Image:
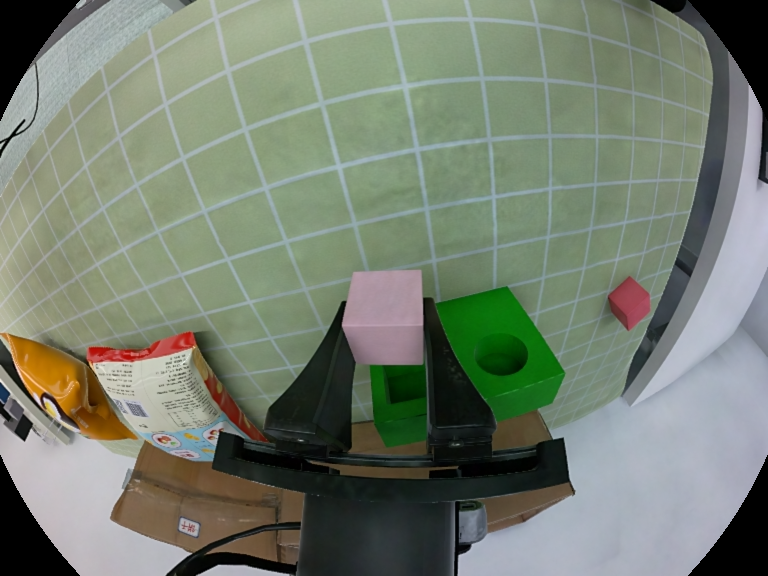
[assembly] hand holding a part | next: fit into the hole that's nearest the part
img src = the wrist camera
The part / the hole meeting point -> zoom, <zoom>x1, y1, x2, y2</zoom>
<zoom>310, 240, 490, 420</zoom>
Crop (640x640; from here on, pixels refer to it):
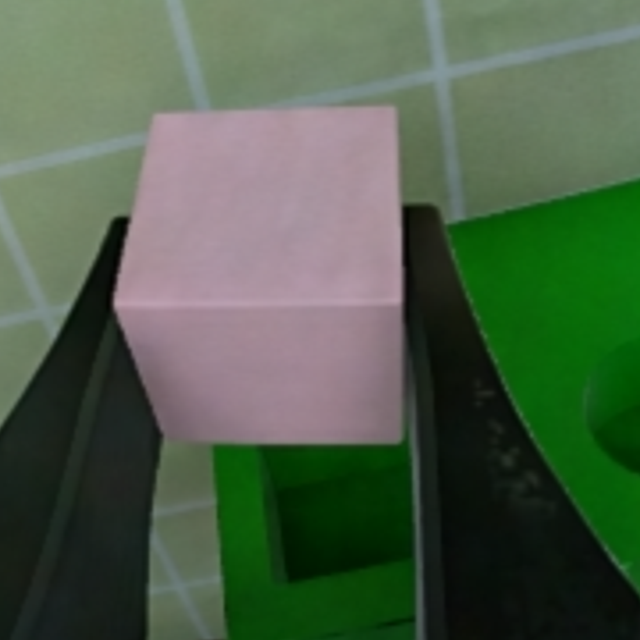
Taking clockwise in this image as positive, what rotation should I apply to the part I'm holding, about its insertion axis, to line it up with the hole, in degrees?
-11°
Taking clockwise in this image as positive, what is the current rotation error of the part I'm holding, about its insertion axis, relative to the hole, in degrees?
+11°
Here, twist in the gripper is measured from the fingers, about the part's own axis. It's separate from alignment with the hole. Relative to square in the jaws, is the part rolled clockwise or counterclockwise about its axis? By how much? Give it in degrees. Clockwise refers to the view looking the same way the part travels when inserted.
Clockwise, 1°
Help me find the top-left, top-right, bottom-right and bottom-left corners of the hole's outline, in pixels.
[254, 425], [443, 385], [488, 540], [272, 586]
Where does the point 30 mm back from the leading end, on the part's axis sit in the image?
[268, 219]
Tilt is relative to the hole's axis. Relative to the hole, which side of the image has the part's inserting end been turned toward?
Left
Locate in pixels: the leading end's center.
[289, 348]
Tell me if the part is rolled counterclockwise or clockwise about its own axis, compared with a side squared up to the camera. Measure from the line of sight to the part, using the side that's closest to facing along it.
Clockwise
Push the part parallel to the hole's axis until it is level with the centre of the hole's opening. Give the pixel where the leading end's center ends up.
[322, 473]
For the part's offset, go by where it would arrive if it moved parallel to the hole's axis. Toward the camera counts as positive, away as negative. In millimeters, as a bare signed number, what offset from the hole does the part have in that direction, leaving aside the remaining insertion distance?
-3.8
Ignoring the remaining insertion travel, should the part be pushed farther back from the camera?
No.
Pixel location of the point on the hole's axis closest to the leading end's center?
[336, 354]
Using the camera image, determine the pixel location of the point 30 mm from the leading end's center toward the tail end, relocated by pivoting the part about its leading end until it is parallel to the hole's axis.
[249, 196]
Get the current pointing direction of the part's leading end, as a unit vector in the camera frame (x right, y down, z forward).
[0.11, 0.70, 0.71]
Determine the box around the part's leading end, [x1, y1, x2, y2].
[164, 259, 403, 445]
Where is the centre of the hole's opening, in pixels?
[363, 480]
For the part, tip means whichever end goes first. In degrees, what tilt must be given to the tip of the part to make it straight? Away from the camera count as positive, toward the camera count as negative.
-10°
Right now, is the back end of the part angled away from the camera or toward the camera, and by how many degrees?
Toward the camera, 10 degrees
